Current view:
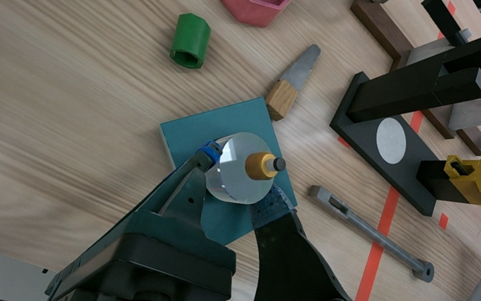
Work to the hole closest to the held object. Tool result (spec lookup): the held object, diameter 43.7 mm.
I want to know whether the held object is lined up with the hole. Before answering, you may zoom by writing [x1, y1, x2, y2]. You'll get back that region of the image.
[160, 90, 290, 220]
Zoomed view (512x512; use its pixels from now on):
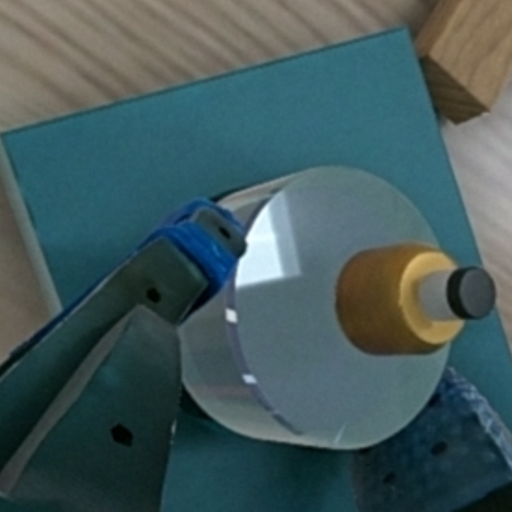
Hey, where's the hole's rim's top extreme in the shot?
(273, 186)
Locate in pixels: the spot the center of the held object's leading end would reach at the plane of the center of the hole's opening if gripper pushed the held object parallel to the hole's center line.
(265, 310)
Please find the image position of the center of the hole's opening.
(265, 310)
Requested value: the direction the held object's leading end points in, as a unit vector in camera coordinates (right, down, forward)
[-0.58, 0.12, 0.80]
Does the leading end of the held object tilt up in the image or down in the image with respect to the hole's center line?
down
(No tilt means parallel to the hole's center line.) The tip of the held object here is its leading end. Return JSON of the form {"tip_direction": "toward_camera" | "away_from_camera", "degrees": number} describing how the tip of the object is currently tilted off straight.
{"tip_direction": "toward_camera", "degrees": 12}
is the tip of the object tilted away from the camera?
no
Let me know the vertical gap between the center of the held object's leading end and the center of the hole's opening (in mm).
5.4 mm
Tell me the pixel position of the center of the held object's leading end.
(276, 311)
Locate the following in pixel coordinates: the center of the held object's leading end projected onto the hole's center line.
(275, 311)
